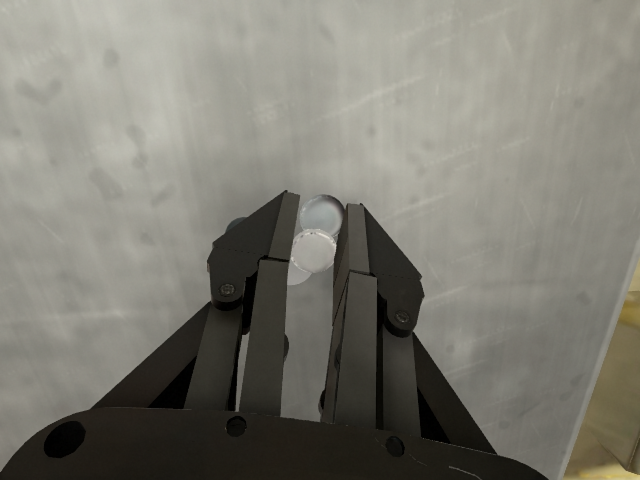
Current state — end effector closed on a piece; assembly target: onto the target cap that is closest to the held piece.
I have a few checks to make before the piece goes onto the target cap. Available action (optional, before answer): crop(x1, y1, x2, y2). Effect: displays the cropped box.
crop(230, 140, 400, 310)
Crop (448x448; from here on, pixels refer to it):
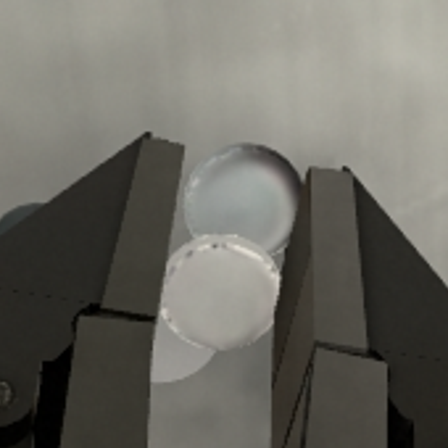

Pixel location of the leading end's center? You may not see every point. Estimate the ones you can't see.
(220, 290)

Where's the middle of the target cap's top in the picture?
(245, 207)

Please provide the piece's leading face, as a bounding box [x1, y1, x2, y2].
[158, 233, 281, 343]

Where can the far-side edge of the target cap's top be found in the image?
(258, 264)

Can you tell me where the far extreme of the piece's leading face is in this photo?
(233, 342)

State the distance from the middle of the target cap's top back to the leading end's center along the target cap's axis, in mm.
3.6 mm

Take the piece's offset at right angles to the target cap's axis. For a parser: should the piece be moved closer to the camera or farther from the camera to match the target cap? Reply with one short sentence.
It should be moved closer to the camera.

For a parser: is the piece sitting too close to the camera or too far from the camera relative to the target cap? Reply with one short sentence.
It is too far from the camera.

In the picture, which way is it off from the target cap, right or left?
left

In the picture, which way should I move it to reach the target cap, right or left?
right
